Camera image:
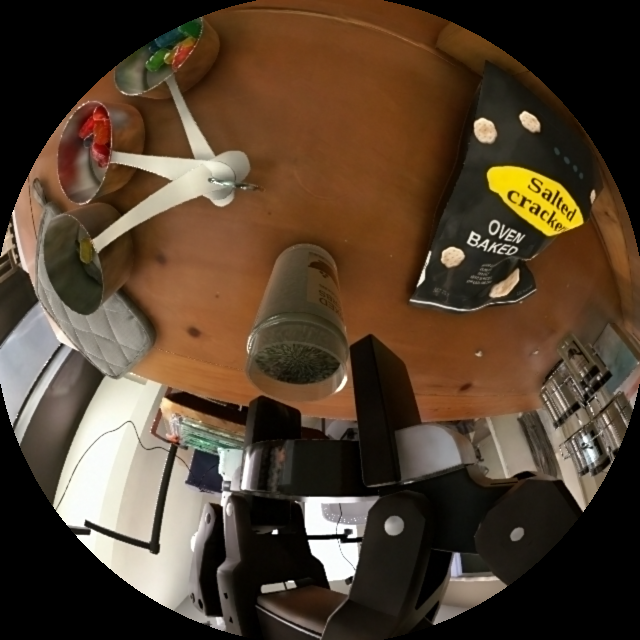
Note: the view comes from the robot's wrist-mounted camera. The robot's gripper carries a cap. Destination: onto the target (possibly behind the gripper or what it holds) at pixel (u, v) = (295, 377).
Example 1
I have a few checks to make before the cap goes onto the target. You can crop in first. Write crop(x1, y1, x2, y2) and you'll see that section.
crop(130, 270, 460, 600)
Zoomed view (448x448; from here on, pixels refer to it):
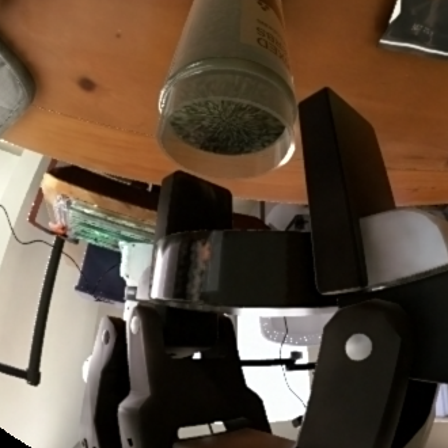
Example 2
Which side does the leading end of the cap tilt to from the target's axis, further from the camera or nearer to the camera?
Nearer
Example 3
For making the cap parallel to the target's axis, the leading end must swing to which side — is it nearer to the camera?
No
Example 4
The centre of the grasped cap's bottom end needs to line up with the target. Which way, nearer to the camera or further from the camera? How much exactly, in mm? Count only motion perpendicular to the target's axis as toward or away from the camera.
4.5 mm further
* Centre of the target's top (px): (224, 146)
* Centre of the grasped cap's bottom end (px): (261, 259)
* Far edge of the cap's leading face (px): (256, 274)
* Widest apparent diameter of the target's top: 139 px
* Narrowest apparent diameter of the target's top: 83 px
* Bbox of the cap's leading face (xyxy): [156, 228, 367, 275]
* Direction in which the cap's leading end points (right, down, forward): [0.03, -0.67, 0.75]
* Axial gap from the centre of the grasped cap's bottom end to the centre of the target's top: 34.0 mm
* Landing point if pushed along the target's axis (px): (259, 137)
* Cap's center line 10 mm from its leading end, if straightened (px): (262, 302)
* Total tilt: 4 degrees
